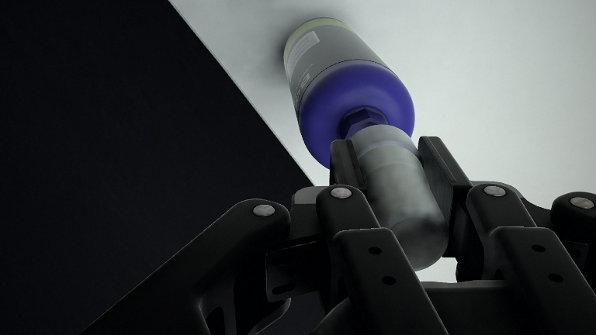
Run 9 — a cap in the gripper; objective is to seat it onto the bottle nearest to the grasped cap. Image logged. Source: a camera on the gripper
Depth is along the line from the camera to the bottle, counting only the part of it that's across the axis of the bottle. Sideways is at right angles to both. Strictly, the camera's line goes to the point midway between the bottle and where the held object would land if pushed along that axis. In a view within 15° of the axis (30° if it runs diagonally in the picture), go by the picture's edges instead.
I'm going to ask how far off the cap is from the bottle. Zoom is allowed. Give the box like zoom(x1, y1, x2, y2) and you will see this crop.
zoom(230, 40, 460, 270)
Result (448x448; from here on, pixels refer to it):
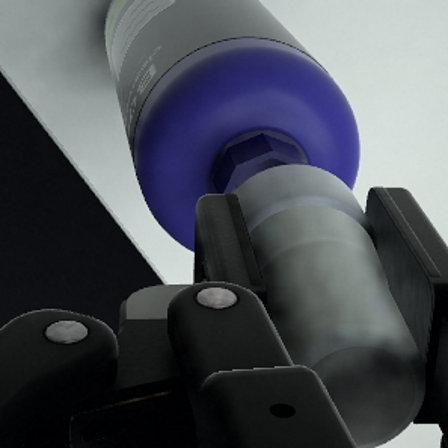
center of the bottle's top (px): (270, 197)
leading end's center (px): (288, 231)
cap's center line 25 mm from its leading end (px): (316, 300)
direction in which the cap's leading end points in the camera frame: [-0.03, -0.42, 0.91]

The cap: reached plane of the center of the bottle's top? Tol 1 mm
no
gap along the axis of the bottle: 29.6 mm
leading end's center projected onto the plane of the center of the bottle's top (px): (256, 172)
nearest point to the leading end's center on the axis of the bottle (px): (303, 260)

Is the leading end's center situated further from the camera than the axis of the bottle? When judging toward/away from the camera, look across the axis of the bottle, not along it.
no

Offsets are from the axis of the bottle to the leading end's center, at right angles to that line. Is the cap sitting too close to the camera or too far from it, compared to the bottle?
Too close

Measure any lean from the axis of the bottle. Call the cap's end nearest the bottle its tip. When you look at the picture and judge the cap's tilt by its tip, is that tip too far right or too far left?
The tip is too far right.
